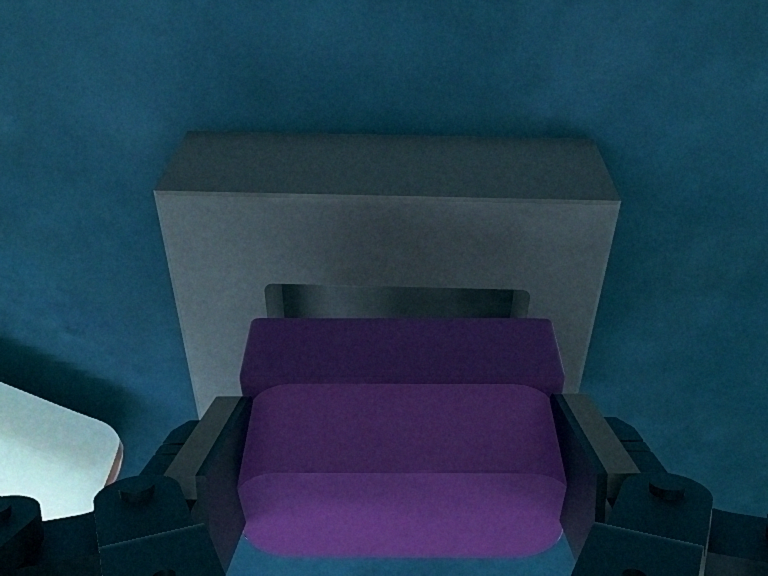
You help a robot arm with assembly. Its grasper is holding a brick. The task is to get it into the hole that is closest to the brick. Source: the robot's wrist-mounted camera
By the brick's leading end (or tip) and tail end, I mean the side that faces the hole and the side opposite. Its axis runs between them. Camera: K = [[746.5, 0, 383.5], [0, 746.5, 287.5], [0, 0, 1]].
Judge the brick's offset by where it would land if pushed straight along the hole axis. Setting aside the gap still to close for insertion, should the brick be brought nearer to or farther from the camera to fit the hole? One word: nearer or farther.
farther
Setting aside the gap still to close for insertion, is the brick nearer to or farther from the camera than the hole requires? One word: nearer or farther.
nearer
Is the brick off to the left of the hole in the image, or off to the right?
It's off to the right.
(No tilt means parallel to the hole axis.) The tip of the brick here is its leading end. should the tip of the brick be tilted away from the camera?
yes
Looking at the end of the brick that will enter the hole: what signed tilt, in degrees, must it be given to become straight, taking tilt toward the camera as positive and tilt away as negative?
-4°
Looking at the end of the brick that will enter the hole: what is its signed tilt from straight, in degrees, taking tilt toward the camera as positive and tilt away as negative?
4°
